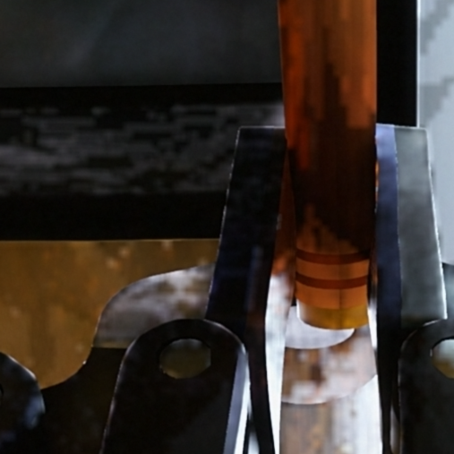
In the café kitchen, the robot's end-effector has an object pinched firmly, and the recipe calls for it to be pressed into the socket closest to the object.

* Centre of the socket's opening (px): (306, 326)
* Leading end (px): (336, 317)
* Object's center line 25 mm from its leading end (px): (332, 189)
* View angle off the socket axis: 39°
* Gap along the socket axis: 0.002 m
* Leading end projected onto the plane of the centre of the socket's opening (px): (336, 326)
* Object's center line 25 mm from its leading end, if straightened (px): (332, 191)
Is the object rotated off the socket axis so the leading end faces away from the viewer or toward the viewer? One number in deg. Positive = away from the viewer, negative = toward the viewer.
-1
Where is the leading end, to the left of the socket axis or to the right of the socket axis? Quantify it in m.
0.004 m right
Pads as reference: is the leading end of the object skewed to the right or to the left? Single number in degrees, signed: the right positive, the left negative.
0
